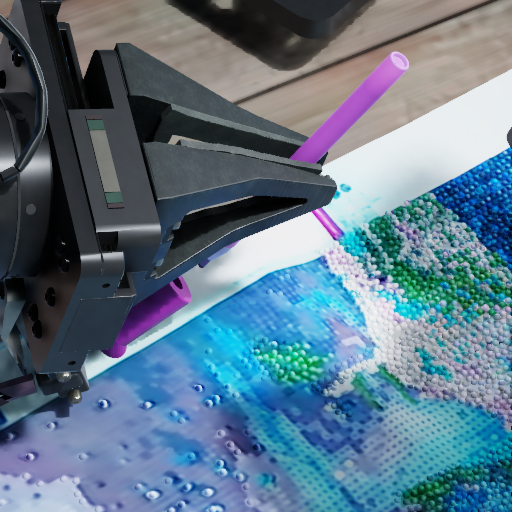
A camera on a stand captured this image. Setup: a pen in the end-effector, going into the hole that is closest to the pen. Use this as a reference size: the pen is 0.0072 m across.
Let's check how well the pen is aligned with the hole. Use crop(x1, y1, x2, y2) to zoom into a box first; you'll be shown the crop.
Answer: crop(140, 230, 240, 330)
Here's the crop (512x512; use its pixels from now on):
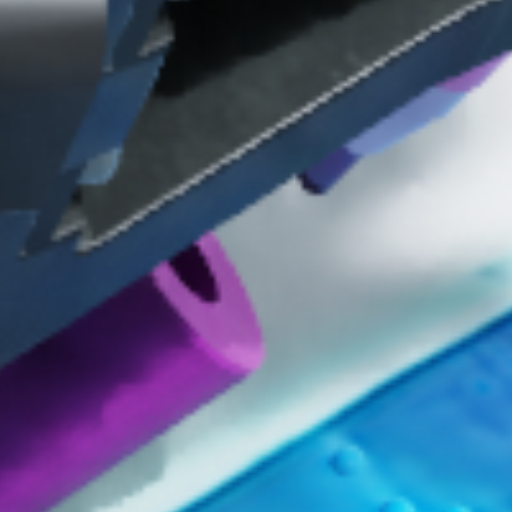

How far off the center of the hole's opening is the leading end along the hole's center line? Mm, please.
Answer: 12.7 mm

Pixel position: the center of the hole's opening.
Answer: (176, 244)

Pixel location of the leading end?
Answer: (310, 182)

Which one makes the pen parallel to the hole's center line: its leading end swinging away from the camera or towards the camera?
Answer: Towards

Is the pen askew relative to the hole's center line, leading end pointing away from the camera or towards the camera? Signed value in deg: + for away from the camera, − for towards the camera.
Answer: 29

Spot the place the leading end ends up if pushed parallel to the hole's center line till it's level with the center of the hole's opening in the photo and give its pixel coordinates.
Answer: (158, 284)

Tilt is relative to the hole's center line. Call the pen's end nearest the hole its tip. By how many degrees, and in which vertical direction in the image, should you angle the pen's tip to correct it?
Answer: 9° up

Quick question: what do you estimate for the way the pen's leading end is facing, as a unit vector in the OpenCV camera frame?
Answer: [-0.53, 0.53, 0.65]

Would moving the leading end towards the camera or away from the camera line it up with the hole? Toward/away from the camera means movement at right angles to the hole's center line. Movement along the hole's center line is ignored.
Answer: Away

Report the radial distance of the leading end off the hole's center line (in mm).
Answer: 9.6 mm
